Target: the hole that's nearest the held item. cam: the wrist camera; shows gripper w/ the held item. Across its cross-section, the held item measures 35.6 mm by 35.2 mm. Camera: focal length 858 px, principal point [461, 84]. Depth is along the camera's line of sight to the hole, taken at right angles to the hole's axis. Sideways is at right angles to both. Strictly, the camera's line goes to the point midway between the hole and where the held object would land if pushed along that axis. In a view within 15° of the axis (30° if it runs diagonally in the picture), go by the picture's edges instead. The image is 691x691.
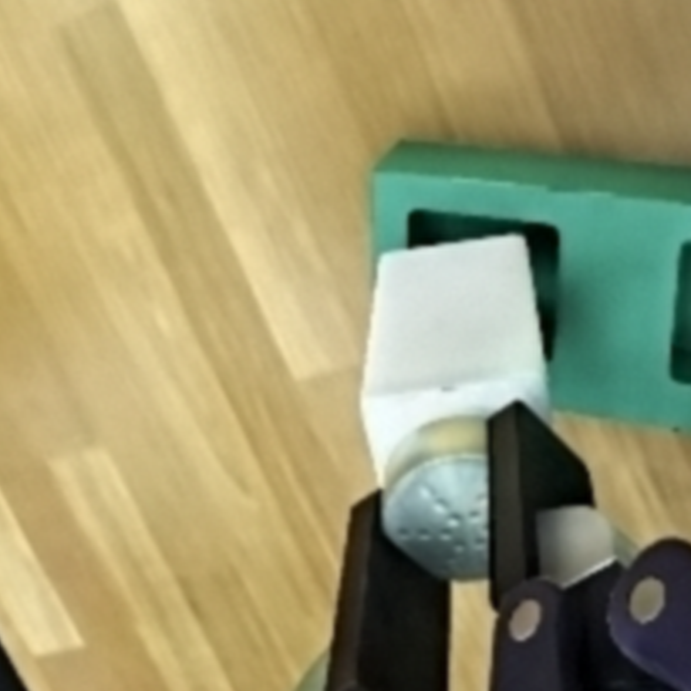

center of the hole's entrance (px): [480, 286]
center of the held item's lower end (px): [462, 299]
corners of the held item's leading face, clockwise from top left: [377, 250], [524, 229], [542, 347], [404, 366]
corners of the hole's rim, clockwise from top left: [407, 207], [560, 225], [553, 364], [406, 342]
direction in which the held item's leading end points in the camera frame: [-0.01, -0.37, 0.93]
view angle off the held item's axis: 36.0 degrees
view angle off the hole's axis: 30.3 degrees
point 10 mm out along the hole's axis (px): [471, 305]
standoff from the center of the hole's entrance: 6.8 mm
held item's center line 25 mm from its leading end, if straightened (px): [435, 355]
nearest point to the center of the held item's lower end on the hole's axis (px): [474, 299]
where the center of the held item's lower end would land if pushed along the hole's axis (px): [468, 287]
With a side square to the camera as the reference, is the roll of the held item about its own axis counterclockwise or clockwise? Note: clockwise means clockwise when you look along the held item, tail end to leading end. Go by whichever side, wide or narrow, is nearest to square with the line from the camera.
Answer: counterclockwise
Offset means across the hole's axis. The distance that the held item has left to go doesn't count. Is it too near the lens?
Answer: No
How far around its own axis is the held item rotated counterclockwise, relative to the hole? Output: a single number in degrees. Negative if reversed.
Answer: 9.2
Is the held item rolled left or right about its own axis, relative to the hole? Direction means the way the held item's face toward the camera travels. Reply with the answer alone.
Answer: left
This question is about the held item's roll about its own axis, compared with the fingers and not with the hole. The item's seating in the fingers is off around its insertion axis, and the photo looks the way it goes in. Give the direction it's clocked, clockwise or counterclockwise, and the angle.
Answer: clockwise, 30.6°
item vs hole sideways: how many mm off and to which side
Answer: 2.7 mm, left
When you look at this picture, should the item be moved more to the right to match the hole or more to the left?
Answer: right
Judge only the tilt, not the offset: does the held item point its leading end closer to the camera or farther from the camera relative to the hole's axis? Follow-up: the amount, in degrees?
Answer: 1.4 degrees closer
